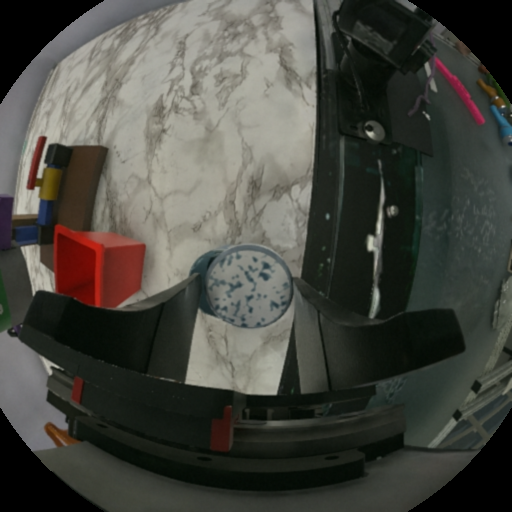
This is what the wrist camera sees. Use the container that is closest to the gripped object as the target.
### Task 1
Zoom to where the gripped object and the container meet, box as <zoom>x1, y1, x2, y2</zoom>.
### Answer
<zoom>150, 210, 360, 420</zoom>
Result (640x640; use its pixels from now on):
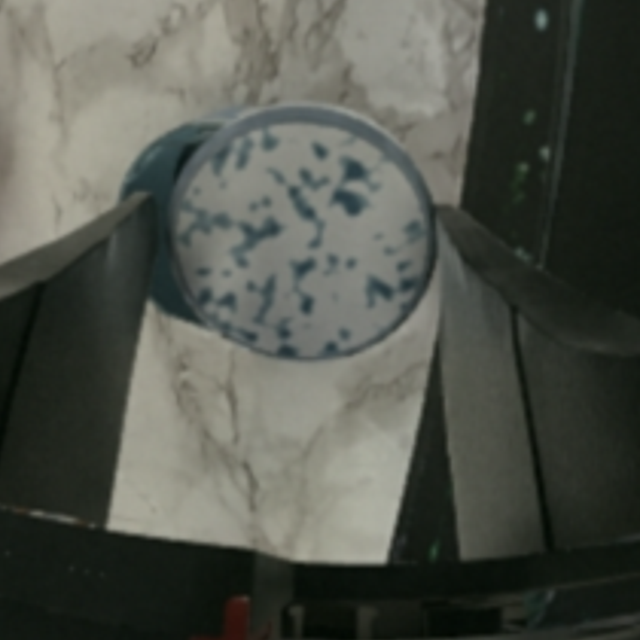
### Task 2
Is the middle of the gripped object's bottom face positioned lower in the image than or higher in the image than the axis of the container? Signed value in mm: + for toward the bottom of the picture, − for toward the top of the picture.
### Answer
-7.3
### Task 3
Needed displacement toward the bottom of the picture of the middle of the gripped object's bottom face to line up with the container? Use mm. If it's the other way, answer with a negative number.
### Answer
7.3
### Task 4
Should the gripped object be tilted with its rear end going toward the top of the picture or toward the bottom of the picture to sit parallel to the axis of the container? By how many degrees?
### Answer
2° up
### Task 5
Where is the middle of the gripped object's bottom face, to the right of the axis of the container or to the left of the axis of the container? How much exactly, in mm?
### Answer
28.7 mm right
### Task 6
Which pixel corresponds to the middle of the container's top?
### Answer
[208, 237]
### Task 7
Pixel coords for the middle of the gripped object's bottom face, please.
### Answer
[303, 232]
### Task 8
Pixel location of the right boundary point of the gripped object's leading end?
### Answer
[434, 232]
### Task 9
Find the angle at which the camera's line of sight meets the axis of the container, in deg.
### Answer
23
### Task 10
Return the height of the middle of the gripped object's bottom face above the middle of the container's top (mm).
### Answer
15.0
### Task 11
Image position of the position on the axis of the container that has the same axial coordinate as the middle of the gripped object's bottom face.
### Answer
[193, 254]
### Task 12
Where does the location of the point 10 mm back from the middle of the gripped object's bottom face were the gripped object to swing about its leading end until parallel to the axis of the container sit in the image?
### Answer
[298, 244]
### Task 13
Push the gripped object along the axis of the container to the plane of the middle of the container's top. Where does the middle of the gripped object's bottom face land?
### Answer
[309, 216]
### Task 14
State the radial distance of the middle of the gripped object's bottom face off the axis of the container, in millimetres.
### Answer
29.6
